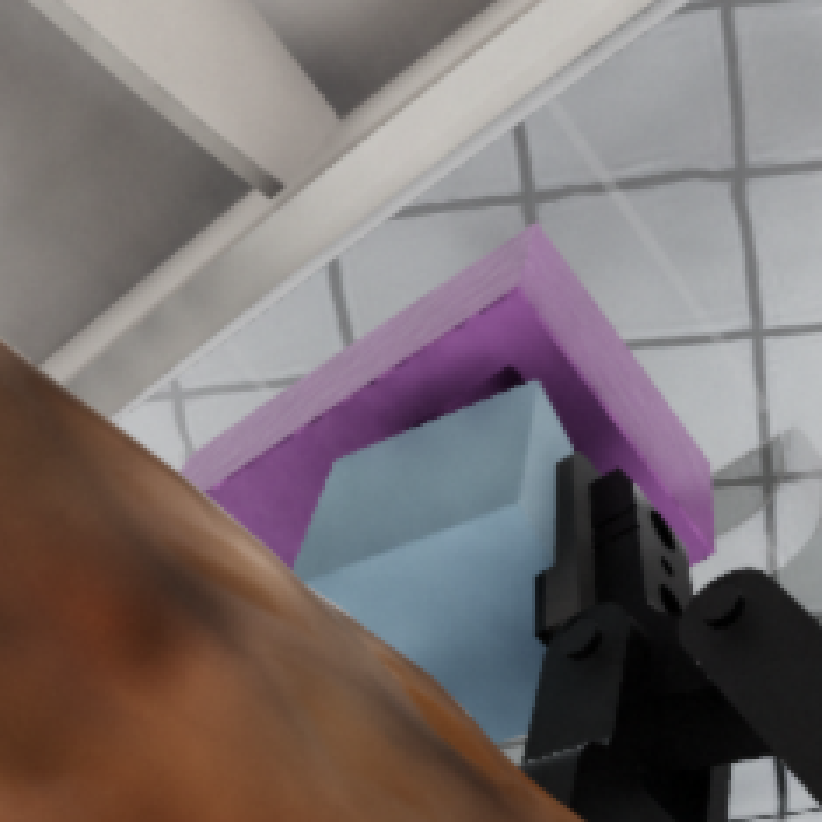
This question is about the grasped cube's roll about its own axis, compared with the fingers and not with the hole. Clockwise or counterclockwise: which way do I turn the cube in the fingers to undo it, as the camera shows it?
counterclockwise
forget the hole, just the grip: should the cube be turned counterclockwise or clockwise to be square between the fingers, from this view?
counterclockwise
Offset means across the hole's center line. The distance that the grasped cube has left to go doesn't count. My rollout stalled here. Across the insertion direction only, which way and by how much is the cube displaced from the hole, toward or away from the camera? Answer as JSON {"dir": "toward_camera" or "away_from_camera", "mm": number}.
{"dir": "toward_camera", "mm": 4.1}
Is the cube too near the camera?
Yes
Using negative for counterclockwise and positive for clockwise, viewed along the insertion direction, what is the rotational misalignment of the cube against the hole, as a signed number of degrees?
+10°
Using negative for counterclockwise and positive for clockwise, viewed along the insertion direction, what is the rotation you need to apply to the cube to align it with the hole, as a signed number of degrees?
-10°
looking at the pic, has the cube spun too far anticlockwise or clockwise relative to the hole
clockwise
